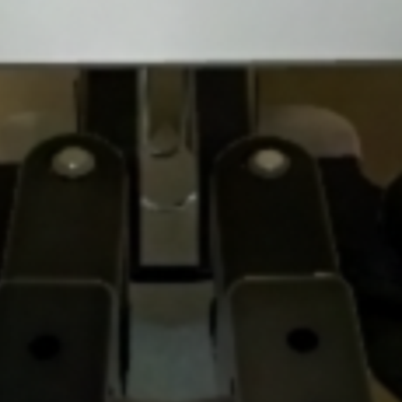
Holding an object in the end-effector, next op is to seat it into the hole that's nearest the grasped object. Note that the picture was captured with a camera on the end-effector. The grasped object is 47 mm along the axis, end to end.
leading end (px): [167, 213]
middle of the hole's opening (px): [169, 273]
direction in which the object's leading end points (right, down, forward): [0.00, 0.93, 0.38]
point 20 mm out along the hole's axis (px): [170, 149]
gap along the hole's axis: 11.0 mm
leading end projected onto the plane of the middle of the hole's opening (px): [167, 282]
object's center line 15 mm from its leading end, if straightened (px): [167, 116]
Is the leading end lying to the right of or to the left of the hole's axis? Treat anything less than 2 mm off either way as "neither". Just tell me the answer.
neither
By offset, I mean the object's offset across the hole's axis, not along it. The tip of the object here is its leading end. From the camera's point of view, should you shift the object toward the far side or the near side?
The far side
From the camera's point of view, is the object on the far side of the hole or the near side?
The near side
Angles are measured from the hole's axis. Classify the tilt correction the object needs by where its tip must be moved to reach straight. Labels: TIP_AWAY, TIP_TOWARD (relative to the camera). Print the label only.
TIP_TOWARD
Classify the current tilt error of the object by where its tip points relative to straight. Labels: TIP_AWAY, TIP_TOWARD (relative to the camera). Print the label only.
TIP_AWAY
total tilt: 9 degrees
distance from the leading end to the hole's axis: 2.7 mm
